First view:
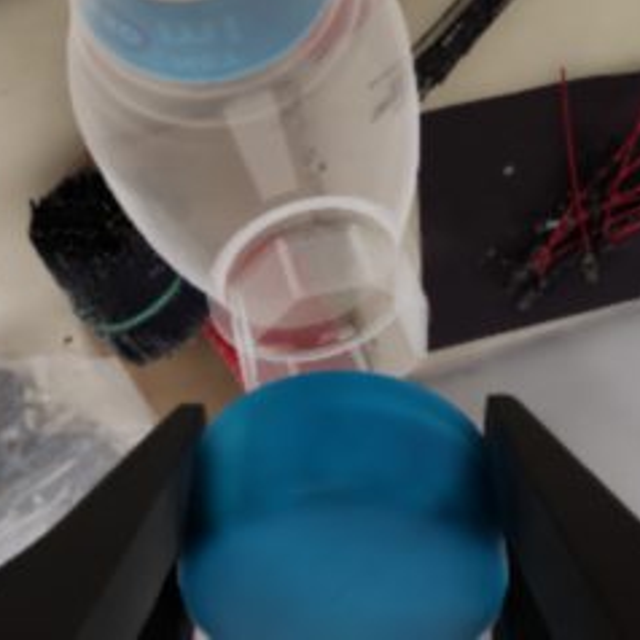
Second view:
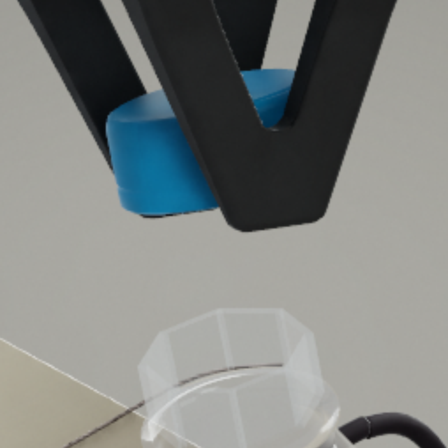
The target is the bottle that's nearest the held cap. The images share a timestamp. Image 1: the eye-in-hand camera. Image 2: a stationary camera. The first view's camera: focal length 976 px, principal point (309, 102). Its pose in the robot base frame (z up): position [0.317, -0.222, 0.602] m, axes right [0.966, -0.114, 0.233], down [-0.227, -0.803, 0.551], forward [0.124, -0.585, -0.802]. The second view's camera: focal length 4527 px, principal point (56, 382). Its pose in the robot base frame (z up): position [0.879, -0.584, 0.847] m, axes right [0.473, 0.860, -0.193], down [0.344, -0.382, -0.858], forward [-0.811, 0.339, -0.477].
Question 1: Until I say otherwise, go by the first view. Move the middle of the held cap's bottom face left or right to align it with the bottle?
right

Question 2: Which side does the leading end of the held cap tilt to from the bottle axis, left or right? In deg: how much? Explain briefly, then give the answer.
Leading end at (341, 476)
10 mm back along its center line: (342, 559)
If it were straight, that would be at (367, 562)
The difference has a component of 23.2 px left
At about 10.01 px/mm, that's 23.2 / 10.01 = 2.3 mm
Its rear end leans asin(2.3 / 10) = 13° that way, so its leading end points right
Answer: right, 13 degrees

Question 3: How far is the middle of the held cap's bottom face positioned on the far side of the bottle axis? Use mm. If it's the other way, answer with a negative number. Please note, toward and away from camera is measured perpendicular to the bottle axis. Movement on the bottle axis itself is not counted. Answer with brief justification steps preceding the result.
The first view: leading end at (341, 476), bottle at (337, 351)
The second view: leading end at (226, 185), bottle at (224, 349)
Let g be the gap along the axis, d the offset away from the first view's camera, and s the offset to the right in the first view
s ≈ -4.1 mm
In the first view it looks 12.6 mm out along the axis: 0.77 g + 0.63 d + 0.01 s = 12.6
In the second view it looks 24.3 mm out along the axis: 0.88 g - 0.24 d - 0.41 s = 24.3
Solving: g = 23.4 mm, d = -8.5 mm
Answer: -8.5

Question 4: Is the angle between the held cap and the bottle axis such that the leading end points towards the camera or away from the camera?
away
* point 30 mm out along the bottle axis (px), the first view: (407, 559)
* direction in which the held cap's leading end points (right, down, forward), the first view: [0.02, -0.50, 0.87]
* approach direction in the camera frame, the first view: [-0.23, -0.55, 0.80]
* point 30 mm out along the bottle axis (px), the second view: (189, 176)
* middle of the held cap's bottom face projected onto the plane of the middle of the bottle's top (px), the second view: (252, 318)
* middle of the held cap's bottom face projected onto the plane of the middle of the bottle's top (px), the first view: (294, 320)
